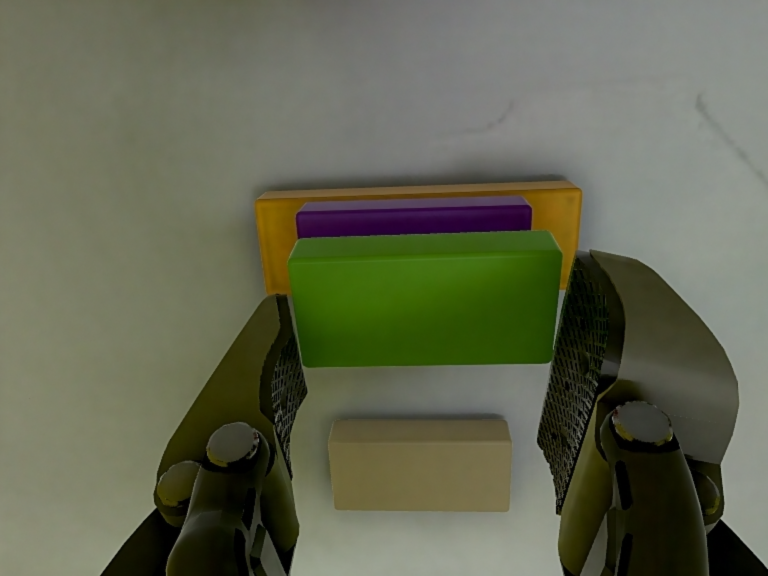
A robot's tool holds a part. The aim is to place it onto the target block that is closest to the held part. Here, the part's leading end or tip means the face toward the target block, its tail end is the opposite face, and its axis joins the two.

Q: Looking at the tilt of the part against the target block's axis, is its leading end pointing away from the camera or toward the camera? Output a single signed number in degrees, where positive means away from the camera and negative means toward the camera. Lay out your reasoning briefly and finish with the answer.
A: Leading end at (423, 288)
10 mm back along its center line: (423, 308)
If it were straight, that would be at (423, 303)
The difference has a component of 4.8 px away from the camera
At about 3.99 px/mm, that's 4.8 / 3.99 = 1.2 mm
Its tail end leans asin(1.2 / 10) = 7° that way, so its leading end points toward the camera
Final answer: -7

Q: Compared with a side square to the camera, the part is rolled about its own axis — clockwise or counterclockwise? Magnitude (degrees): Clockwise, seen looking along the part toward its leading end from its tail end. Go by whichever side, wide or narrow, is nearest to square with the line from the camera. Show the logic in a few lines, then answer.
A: Across its leading end, its midline runs from (303, 291) to (546, 284)
Square to the camera, that would run from (303, 292) to (546, 283)
So it's rolled about 1° clockwise
Final answer: Clockwise, 1°

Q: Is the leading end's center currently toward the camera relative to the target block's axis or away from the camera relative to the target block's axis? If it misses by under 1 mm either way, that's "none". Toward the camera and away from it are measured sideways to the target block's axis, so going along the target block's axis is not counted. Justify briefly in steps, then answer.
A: Leading end at (423, 288), target block at (413, 264)
Gap along the axis ≈ 8.2 mm
Pushed straight on, it lands at (423, 276)
Its miss has a component of 11.7 px away from the camera
Scale that way ≈ 3.63 px/mm
Offset = 11.7 / 3.63 = 3.2 mm
Final answer: Away

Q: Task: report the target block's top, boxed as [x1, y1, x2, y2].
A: [292, 204, 534, 319]

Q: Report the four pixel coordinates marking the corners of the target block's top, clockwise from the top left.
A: (292, 211), (534, 204), (528, 315), (304, 319)

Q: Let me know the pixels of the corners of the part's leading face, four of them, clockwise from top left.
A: (295, 236), (551, 228), (541, 335), (310, 340)

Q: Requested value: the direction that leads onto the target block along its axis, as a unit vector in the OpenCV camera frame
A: [0.06, -0.37, 0.93]

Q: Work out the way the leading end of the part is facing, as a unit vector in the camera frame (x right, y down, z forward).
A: [0.05, -0.47, 0.88]

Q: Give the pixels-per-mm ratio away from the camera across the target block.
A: 3.7

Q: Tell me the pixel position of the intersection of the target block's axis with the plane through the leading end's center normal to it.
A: (412, 275)
